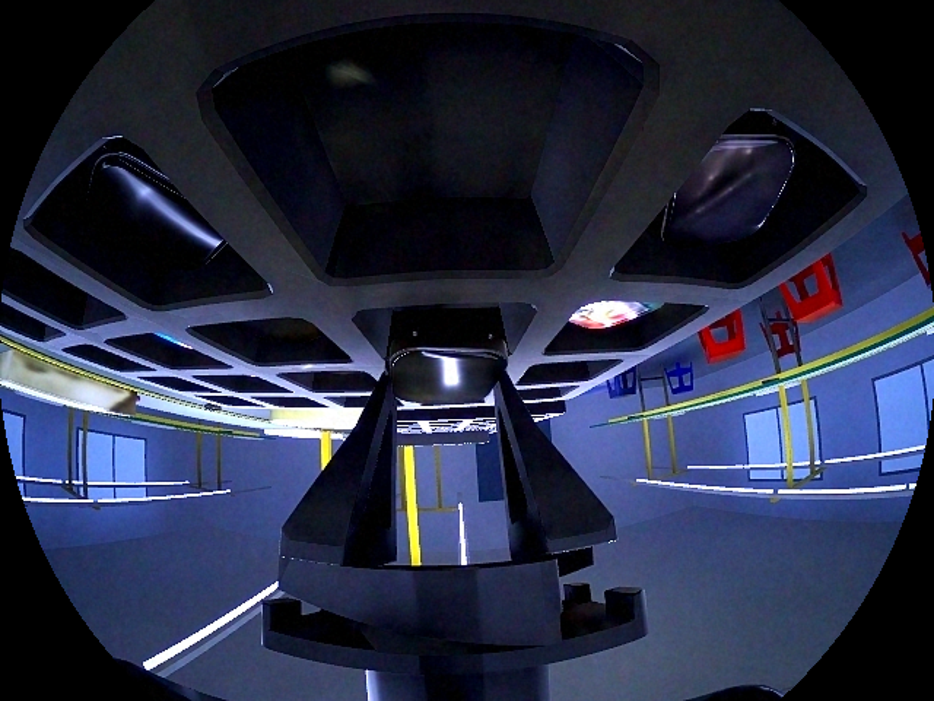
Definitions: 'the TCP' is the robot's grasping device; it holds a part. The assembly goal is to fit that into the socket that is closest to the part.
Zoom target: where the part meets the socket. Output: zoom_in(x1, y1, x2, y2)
zoom_in(230, 160, 630, 560)
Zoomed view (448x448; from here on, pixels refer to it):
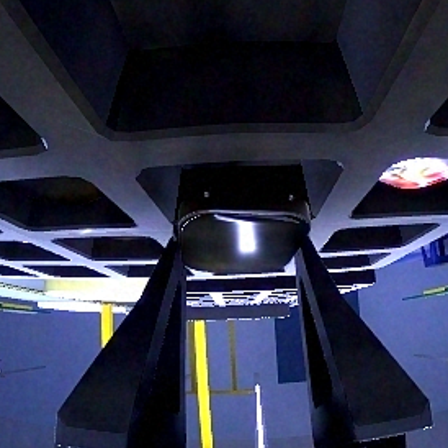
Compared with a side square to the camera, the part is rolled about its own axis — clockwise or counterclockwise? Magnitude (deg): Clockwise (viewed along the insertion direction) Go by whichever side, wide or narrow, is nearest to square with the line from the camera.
Clockwise, 8°
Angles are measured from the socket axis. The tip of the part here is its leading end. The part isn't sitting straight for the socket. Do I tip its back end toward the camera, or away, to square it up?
Away
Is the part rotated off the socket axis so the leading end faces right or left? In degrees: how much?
0°
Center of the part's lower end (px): [239, 218]
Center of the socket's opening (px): [241, 200]
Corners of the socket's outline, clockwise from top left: [128, 168], [349, 158], [312, 221], [174, 227]
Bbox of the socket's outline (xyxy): [128, 158, 349, 227]
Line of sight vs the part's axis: 63°
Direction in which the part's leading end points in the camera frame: [-0.06, -0.88, 0.47]
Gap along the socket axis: 6.6 mm
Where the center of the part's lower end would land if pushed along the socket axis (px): [238, 200]
